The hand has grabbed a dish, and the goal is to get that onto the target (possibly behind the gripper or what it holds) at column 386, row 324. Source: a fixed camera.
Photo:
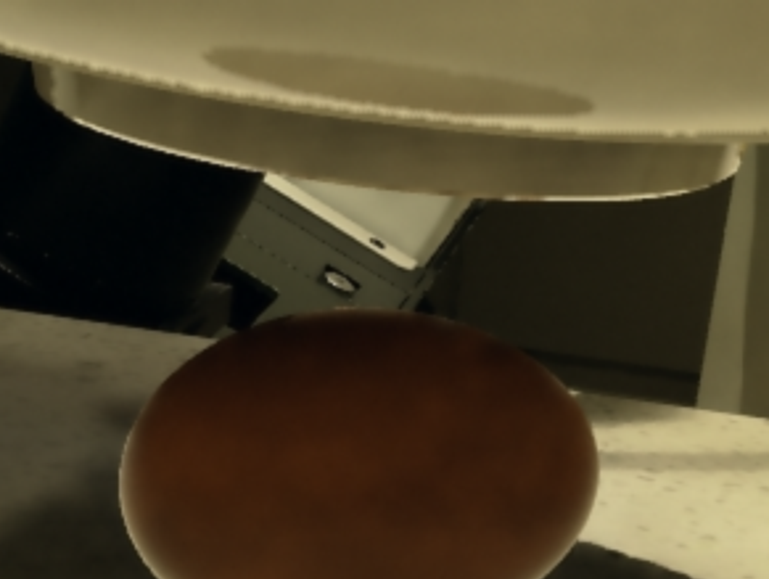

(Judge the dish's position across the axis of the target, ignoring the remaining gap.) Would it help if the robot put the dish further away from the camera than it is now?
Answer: No
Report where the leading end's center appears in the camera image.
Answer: [398, 122]
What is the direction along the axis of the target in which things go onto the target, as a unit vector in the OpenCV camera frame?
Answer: [-0.12, 0.92, 0.37]
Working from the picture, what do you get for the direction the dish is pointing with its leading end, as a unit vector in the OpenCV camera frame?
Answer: [-0.12, 0.92, 0.37]
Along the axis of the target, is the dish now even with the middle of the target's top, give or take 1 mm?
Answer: No
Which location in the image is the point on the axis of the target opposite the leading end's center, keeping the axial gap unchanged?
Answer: [402, 146]
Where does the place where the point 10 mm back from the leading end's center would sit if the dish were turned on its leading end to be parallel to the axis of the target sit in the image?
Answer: [405, 41]
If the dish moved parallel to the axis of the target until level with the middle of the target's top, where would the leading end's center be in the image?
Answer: [384, 288]
